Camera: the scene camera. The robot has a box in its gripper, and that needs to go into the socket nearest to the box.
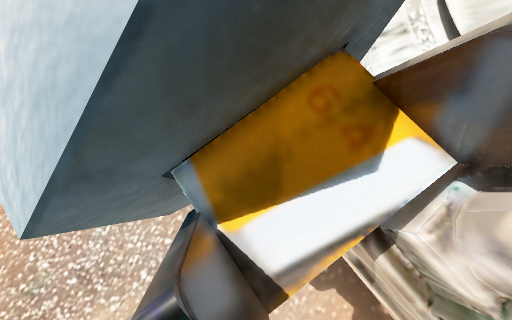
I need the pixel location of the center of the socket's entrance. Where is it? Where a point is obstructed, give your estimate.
(260, 127)

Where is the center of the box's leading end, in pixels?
(262, 127)

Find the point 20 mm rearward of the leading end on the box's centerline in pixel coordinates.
(307, 182)

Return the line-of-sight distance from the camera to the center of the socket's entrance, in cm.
6.4 cm

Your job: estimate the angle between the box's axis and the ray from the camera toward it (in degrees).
71

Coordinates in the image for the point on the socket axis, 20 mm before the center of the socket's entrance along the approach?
(302, 180)

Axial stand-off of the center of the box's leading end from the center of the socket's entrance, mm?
1.0 mm

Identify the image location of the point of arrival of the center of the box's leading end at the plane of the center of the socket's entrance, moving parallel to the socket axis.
(259, 124)

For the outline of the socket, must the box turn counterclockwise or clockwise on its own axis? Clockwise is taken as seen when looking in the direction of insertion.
Clockwise

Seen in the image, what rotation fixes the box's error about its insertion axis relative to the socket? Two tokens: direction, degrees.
clockwise 2

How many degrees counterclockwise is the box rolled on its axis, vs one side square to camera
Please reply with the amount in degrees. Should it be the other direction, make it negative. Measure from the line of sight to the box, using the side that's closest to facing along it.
-10

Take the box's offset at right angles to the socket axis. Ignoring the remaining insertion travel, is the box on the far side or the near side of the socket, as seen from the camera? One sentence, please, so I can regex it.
It is on the near side.

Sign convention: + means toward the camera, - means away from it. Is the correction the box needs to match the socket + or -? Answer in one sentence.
The correction is -.

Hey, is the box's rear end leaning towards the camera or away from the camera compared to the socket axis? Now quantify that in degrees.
3° towards
